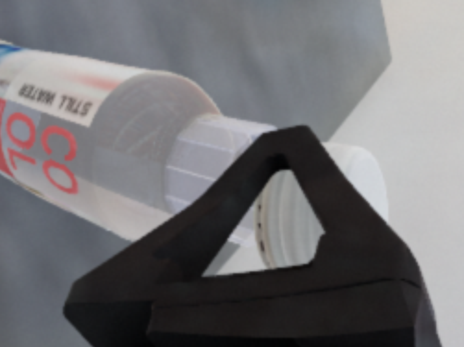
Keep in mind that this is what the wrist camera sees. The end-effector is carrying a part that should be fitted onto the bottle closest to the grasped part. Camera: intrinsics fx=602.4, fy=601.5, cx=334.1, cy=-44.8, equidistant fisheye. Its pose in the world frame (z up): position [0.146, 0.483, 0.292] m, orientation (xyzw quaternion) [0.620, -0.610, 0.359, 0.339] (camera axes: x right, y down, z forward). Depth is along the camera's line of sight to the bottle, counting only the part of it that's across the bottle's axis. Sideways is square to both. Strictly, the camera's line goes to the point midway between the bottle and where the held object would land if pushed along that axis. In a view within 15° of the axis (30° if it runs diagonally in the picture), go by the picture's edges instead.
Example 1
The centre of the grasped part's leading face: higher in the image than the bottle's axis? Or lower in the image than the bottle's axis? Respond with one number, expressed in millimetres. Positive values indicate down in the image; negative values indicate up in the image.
6.3
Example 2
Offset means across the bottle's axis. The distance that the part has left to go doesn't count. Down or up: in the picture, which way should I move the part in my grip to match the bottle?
up
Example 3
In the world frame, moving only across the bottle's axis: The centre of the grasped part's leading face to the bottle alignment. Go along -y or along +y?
+y
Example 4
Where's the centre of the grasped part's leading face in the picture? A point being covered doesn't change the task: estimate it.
[286, 215]
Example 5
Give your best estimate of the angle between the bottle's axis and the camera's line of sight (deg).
55
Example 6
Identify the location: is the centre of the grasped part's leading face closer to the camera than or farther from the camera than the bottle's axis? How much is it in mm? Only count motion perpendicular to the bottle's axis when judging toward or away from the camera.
7.7 mm farther
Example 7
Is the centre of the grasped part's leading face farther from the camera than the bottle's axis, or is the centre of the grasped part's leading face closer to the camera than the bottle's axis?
Farther
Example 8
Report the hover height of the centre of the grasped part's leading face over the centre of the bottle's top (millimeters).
5.7
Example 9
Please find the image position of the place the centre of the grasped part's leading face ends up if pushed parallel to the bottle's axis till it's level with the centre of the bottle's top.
[270, 211]
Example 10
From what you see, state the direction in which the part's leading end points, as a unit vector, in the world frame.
[-0.14, 0.16, -0.98]
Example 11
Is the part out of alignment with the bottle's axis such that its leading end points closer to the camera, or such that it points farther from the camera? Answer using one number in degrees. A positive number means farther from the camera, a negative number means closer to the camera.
-5
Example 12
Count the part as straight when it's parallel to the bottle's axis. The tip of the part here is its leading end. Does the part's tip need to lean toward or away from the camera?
It needs to lean away from the camera.
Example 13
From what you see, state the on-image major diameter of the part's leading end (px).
129
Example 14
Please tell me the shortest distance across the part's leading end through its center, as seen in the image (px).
62
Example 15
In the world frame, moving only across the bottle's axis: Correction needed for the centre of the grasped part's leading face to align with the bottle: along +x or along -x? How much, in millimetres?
9.0 mm +x
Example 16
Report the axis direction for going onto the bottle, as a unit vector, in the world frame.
[0.00, 0.00, -1.00]
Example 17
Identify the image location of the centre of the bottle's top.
[261, 186]
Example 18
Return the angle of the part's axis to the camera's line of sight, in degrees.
63
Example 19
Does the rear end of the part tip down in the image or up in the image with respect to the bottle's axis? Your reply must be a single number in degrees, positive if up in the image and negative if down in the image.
11
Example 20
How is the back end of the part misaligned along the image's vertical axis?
Tilted up
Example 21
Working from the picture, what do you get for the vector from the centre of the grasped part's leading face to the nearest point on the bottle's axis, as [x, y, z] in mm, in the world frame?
[9.0, 4.1, 0.0]
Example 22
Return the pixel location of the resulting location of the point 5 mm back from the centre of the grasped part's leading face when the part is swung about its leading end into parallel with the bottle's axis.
[301, 219]
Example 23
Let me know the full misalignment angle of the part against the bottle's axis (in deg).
12
